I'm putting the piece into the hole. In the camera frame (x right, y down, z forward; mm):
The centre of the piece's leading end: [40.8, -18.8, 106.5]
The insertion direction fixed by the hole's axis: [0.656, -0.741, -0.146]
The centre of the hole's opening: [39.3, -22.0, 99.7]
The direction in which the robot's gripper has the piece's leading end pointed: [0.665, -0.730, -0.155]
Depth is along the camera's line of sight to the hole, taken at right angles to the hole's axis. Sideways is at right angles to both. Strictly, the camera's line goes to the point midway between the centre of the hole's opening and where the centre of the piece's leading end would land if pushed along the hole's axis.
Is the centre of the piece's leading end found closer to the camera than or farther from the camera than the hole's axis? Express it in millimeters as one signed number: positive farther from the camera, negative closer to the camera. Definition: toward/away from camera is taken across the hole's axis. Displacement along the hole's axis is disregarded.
7
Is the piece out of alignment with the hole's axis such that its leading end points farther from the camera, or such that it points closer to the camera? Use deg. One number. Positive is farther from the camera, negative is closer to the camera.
0
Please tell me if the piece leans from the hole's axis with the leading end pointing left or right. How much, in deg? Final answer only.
1° right
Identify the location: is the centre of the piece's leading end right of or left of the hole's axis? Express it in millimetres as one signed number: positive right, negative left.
2
